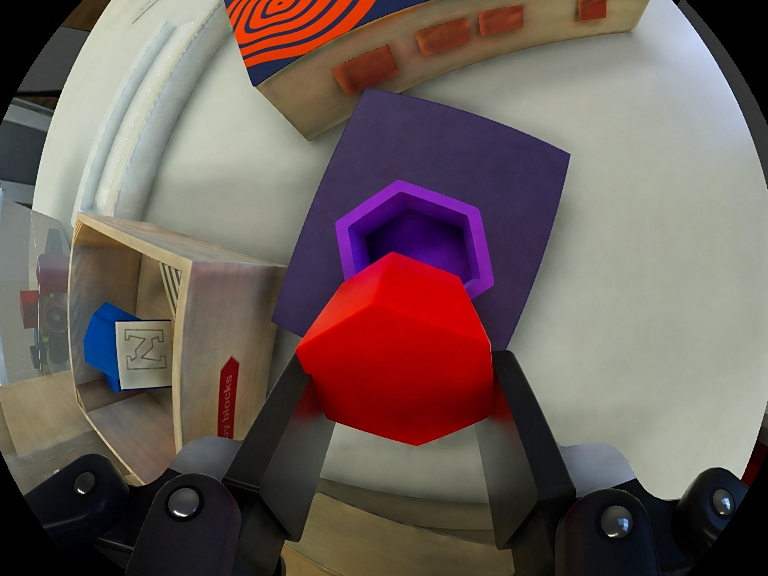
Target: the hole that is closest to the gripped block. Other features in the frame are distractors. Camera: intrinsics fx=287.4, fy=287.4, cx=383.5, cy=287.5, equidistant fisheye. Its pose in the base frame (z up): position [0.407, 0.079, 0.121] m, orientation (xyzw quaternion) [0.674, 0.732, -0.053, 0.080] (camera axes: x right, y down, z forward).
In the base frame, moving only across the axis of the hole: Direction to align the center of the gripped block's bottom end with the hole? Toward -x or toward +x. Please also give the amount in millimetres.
-x, 17.5 mm
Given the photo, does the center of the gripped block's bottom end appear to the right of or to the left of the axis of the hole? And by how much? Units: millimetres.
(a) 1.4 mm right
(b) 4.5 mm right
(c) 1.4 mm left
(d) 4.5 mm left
c
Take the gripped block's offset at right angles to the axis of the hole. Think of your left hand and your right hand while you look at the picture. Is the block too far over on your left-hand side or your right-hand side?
It's too far over on the left-hand side.
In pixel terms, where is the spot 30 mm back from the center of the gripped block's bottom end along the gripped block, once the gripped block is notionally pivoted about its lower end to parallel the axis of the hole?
(389, 319)
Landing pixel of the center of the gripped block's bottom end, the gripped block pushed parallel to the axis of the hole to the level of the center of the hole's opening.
(408, 304)
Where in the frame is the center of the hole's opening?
(412, 251)
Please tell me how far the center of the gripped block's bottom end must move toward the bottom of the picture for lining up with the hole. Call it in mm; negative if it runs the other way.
-17.5
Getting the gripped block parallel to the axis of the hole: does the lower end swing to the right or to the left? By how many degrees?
Right, 5°
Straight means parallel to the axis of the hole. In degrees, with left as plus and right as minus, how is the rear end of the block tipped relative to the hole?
-5°
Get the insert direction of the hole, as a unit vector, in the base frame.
[0.00, 0.00, -1.00]
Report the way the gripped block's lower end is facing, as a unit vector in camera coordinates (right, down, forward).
[0.10, -0.33, 0.94]
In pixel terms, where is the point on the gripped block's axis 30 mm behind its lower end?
(402, 360)
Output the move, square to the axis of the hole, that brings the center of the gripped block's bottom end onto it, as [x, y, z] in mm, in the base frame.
[-17.5, 0.0, 0.0]
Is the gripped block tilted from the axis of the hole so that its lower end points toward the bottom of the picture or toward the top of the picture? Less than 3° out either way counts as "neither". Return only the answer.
Up
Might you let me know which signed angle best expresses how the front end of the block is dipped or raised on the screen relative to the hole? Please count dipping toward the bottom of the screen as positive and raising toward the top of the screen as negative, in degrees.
-18°
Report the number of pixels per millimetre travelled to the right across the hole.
3.0
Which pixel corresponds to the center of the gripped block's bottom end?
(406, 306)
